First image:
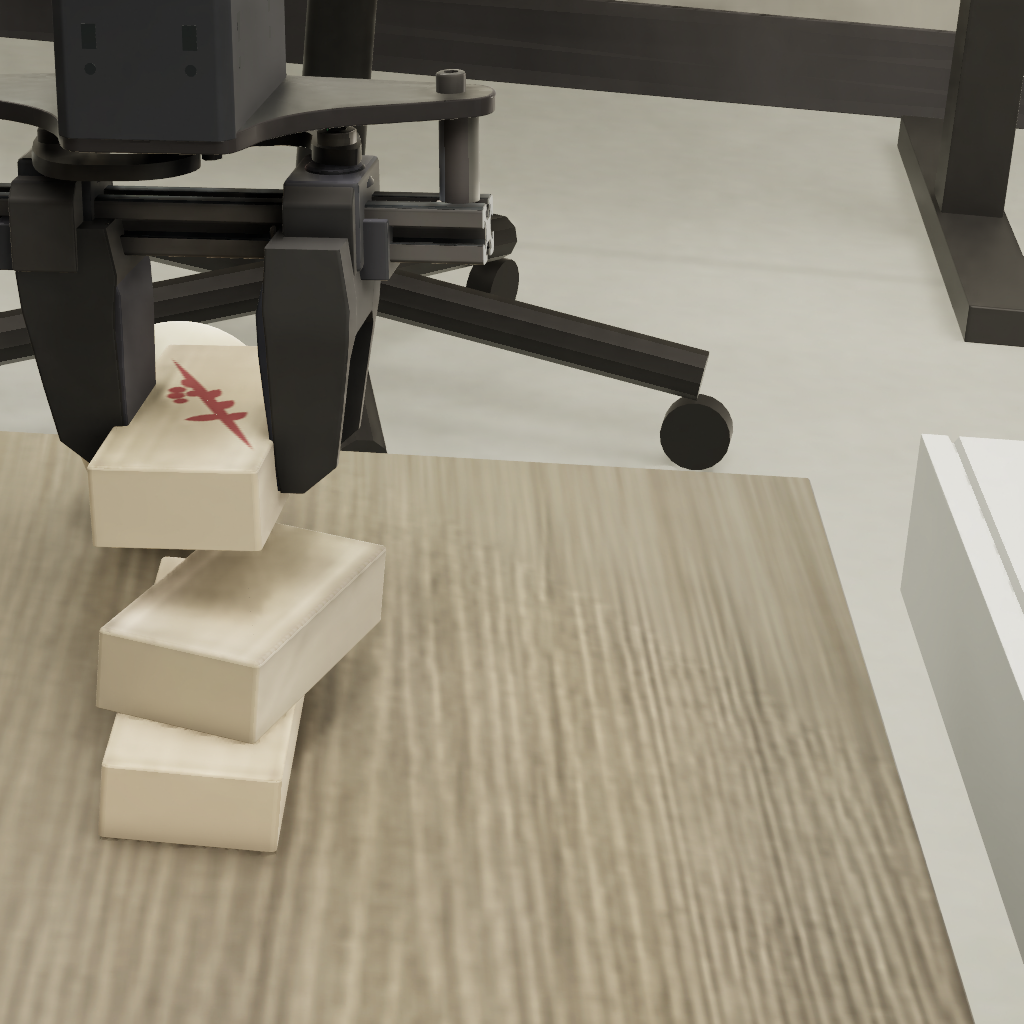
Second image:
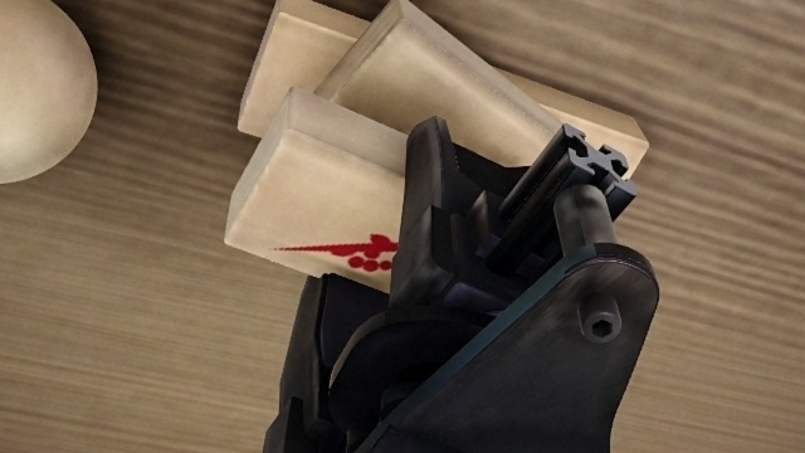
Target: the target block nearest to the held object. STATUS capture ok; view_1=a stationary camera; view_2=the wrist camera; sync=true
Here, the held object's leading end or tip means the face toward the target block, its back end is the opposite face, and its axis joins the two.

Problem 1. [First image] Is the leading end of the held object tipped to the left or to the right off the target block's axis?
Right
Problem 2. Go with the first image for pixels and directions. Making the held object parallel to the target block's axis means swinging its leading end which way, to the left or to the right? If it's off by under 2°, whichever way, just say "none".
Left
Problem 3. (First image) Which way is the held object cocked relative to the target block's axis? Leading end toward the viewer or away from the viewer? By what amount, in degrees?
Away, 0.4°
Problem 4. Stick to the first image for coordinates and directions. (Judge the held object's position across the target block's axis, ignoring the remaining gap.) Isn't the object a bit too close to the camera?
No
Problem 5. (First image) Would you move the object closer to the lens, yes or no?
Yes
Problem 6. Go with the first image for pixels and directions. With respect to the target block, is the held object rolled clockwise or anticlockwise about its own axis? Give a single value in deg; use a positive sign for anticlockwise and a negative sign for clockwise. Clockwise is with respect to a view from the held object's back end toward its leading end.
11.4
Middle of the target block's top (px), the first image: (247, 584)
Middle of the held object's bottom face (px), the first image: (214, 482)
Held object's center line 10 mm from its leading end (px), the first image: (211, 428)
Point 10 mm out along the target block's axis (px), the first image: (251, 531)
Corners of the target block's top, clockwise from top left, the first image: (94, 627), (236, 511), (390, 544), (260, 665)
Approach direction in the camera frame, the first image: [-0.09, 0.93, 0.36]
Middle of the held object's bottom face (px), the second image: (401, 200)
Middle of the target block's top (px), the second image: (465, 154)
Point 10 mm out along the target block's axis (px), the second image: (472, 178)
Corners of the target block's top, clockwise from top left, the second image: (401, 15), (613, 181), (519, 269), (308, 125)
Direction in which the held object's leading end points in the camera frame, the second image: [-0.04, -0.64, 0.77]
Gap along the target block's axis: 13.5 mm
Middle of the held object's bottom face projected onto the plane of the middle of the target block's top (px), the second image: (397, 166)
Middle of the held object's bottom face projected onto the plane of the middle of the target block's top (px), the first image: (209, 553)
